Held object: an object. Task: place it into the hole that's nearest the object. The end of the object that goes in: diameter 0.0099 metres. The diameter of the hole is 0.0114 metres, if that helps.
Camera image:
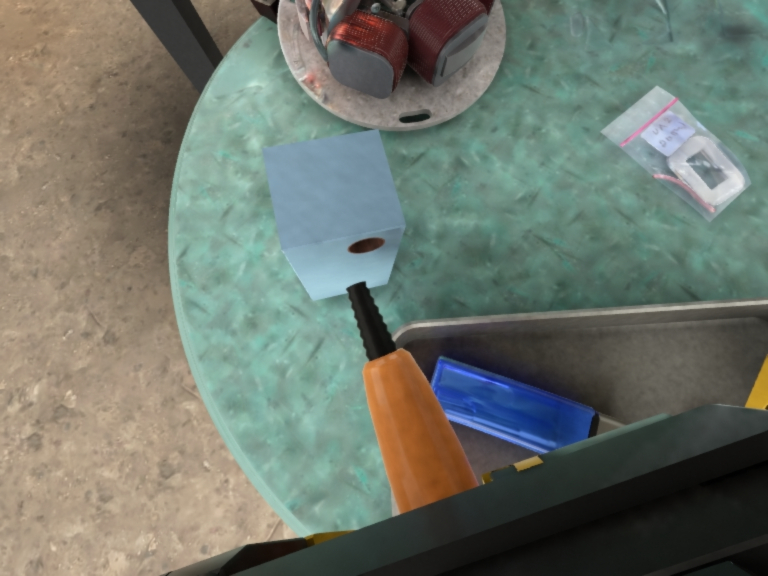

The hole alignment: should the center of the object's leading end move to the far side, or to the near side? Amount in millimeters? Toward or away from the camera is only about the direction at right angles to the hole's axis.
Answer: 2 mm to the far side
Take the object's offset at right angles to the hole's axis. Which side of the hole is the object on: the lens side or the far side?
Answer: the lens side
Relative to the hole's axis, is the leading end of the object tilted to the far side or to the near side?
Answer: Near side
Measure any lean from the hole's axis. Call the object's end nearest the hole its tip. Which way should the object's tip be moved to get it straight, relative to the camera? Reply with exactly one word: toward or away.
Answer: away
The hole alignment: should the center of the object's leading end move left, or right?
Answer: Right
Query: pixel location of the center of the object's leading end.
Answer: [355, 284]
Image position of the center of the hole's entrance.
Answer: [366, 245]
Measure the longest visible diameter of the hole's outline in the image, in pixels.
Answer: 35
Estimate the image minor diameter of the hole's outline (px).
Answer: 13
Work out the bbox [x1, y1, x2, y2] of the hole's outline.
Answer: [349, 238, 383, 253]
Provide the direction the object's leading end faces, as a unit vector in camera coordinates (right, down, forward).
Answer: [-0.37, -0.92, 0.15]
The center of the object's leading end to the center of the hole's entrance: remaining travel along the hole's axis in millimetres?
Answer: 12 mm
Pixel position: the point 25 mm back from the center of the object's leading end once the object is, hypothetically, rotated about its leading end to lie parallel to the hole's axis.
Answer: [374, 364]
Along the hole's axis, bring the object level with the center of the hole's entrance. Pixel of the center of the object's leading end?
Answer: [346, 248]
